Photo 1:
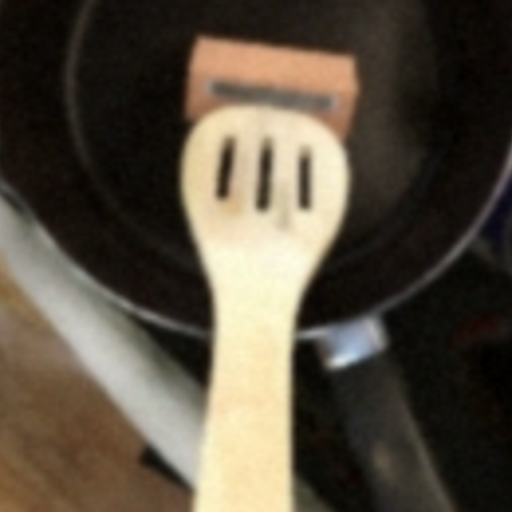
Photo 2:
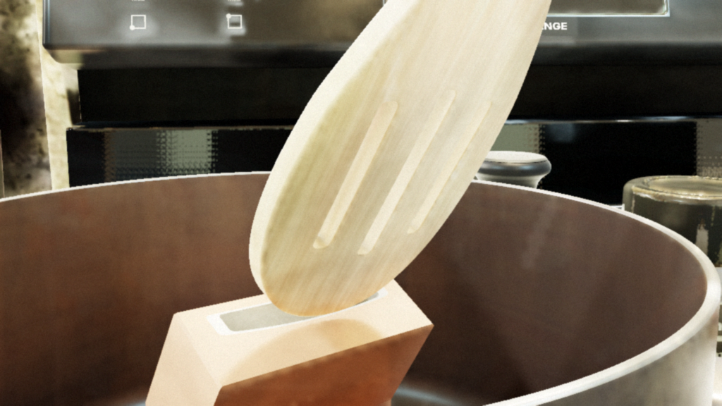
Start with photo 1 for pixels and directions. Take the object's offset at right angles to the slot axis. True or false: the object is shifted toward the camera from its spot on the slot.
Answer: False
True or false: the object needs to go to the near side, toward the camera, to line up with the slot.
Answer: True
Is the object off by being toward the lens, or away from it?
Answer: Away from the lens, 5 mm.
